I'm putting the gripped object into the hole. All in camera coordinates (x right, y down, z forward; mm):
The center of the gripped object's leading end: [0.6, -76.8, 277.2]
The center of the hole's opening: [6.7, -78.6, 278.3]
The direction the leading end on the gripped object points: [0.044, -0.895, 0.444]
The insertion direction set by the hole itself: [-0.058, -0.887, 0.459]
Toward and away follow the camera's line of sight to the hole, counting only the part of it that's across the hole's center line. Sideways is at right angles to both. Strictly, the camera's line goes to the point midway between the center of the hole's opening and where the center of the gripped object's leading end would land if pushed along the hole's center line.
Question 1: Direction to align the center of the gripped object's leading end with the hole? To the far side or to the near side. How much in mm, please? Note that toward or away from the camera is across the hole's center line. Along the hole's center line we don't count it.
1 mm to the far side

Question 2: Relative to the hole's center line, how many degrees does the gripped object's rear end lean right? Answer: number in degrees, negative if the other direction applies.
-6

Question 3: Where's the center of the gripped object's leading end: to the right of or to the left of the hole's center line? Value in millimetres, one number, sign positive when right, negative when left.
-6

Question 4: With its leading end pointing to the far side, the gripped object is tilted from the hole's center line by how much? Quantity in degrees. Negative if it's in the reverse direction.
-1
